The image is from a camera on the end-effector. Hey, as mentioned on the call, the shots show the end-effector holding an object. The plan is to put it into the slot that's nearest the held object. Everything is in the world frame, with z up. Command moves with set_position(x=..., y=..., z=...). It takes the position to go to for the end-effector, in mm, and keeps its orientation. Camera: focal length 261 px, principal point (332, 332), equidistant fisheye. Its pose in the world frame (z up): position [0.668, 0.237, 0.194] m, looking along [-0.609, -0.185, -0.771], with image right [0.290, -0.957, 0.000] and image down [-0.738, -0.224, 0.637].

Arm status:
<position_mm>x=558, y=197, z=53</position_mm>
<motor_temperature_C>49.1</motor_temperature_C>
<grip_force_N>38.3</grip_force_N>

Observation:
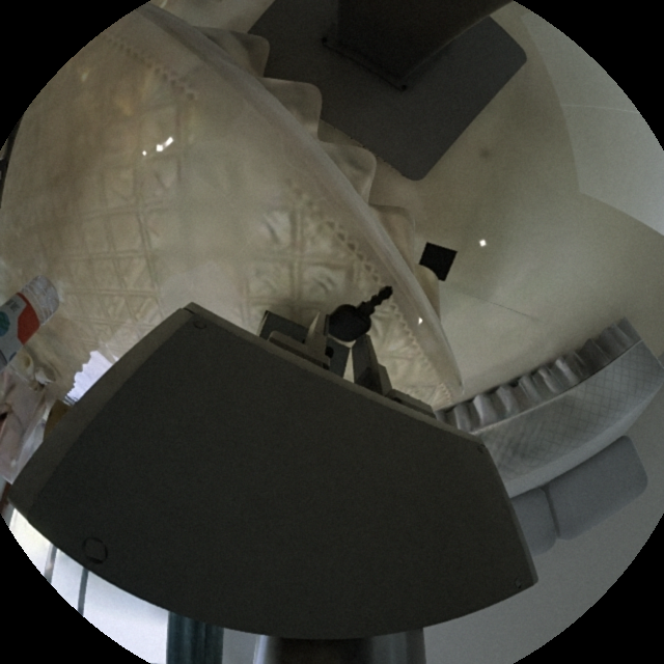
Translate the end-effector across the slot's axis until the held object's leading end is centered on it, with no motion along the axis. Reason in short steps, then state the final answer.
Now at x=558, y=197, z=53
Move by x=-3, y=4, z=7
x: 558 - 3 = 555
y: 197 + 4 = 201
z: 53 + 7 = 60
=> set_position(x=555, y=201, z=60)

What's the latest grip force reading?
38.3 N

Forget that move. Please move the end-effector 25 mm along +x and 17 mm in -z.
set_position(x=583, y=197, z=36)
